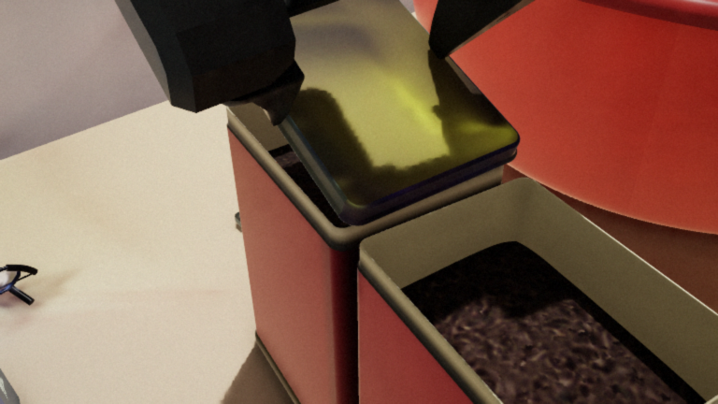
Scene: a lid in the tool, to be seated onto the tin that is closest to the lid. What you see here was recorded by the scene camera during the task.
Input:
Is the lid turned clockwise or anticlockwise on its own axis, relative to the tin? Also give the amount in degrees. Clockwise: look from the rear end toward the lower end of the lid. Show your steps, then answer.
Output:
Across its lower end, its midline runs from (275, 125) to (444, 67)
Matched to the tin, that would run from (273, 122) to (446, 70)
So it's rolled about 2° anticlockwise
So: 2° anticlockwise
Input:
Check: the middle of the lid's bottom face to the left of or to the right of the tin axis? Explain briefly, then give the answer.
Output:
Lower end at (364, 94), tin at (355, 133)
Gap along the axis ≈ 20.6 mm
Pushed straight on, it lands at (364, 132)
Its miss has a component of 9.1 px to the right
Scale that way ≈ 2.05 px/mm
Offset = 9.1 / 2.05 = 4.4 mm
So: right
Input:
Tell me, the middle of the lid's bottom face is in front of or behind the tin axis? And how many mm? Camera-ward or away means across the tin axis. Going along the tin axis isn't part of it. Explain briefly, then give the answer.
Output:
Lower end at (364, 94), tin at (355, 133)
Gap along the axis ≈ 20.6 mm
Pushed straight on, it lands at (364, 132)
Its miss has a component of 1.2 px away from the viewer
Scale that way ≈ 1.09 px/mm
Offset = 1.2 / 1.09 = 1.1 mm
So: 1.1 mm behind
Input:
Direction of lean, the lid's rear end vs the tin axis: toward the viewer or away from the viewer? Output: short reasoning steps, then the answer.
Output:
Lower end at (364, 94)
10 mm back along its center line: (368, 79)
If it were straight, that would be at (364, 75)
The difference has a component of 2.8 px toward the viewer
At about 1.01 px/mm, that's 2.8 / 1.01 = 2.8 mm
Its rear end leans asin(2.8 / 10) = 16° that way, so its lower end points away from the viewer
So: toward
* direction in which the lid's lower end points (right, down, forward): [-0.15, 0.58, 0.80]
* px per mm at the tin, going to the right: 2.1
